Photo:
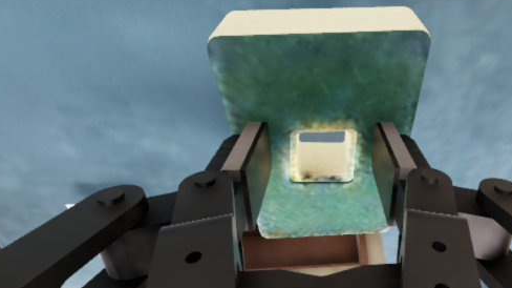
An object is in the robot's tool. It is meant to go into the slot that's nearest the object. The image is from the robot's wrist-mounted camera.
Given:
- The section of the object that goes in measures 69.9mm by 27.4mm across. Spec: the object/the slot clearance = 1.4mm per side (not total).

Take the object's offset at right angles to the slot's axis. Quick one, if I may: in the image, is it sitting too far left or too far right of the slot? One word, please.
right

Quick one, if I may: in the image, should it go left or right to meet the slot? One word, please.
left

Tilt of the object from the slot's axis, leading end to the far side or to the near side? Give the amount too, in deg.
0°

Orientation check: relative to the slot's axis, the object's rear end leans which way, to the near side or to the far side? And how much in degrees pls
0°

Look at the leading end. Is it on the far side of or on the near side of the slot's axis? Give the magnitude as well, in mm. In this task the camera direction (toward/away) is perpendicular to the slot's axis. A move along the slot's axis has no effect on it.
Far side, 4.3 mm

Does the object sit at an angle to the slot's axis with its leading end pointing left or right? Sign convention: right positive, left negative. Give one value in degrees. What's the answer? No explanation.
1

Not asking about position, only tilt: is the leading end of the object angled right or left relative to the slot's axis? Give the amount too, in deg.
Right, 1°

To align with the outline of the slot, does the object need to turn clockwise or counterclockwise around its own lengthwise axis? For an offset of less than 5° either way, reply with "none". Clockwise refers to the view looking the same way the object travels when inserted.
none

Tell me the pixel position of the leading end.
[326, 216]

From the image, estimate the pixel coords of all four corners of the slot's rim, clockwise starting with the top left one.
[239, 224], [356, 218], [362, 262], [228, 270]

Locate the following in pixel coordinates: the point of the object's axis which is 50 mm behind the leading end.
[324, 149]

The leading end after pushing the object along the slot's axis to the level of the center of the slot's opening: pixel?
[326, 233]
